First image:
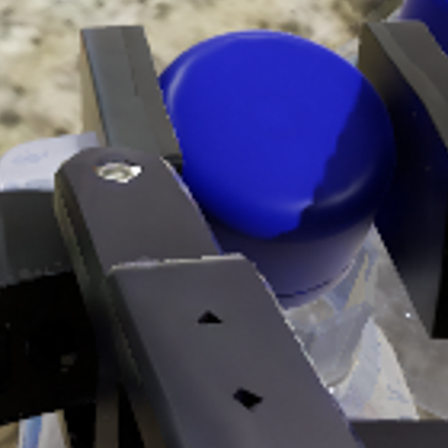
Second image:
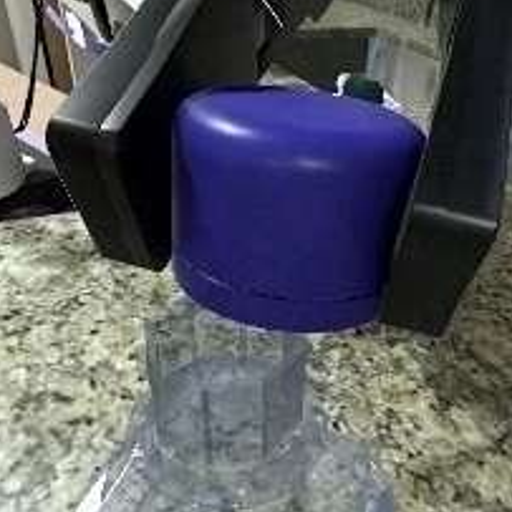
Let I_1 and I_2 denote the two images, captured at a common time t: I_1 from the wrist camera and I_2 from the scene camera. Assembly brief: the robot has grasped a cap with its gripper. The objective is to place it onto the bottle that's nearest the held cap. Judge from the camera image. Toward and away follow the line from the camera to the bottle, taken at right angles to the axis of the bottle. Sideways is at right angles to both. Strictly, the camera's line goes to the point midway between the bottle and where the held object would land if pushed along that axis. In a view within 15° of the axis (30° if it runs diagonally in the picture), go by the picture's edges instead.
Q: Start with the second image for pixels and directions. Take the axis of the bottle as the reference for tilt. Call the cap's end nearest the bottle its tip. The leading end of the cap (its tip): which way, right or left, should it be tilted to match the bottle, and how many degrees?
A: Right, 4°
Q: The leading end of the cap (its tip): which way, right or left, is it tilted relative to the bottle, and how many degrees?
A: Left, 4°
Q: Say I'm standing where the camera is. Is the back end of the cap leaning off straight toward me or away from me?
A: Away
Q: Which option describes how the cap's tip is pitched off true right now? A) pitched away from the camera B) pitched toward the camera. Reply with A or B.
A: B
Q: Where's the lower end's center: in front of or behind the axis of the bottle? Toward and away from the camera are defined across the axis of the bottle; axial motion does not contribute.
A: In front
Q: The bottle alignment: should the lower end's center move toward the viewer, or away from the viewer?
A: Away
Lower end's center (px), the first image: (245, 207)
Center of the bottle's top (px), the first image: (292, 256)
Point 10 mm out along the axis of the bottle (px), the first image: (308, 210)
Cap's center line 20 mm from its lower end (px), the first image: (273, 118)
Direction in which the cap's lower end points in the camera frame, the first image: [0.00, 0.64, 0.77]
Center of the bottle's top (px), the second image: (225, 334)
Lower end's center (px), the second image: (287, 272)
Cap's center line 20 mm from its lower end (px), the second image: (307, 112)
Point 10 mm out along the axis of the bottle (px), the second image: (222, 275)
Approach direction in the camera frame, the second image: [-0.07, 0.78, 0.62]
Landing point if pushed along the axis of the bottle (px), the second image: (284, 341)
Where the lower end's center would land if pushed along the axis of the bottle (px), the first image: (229, 261)
